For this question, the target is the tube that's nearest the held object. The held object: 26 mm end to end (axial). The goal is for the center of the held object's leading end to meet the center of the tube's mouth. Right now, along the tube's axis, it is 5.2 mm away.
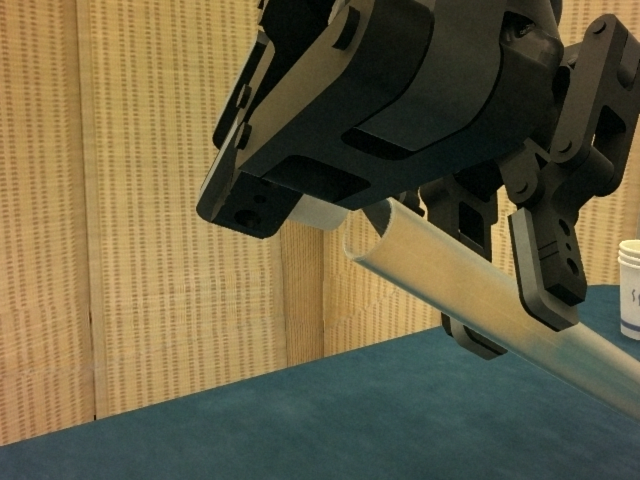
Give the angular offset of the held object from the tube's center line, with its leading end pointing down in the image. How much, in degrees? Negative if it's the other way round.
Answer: -7
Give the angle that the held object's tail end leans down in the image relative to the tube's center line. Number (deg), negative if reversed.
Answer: 7
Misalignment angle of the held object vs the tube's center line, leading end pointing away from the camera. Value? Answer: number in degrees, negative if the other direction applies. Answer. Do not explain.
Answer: -6
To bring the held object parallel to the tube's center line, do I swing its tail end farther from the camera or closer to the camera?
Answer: closer
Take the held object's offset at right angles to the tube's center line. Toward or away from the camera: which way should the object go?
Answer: Toward the camera
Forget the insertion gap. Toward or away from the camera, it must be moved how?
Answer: Toward the camera
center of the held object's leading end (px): x=340, y=207
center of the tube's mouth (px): x=366, y=225
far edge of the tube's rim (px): x=352, y=216
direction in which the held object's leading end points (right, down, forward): [0.86, 0.36, 0.37]
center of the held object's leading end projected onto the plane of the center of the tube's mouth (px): x=353, y=215
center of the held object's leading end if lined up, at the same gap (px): x=352, y=217
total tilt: 10 degrees
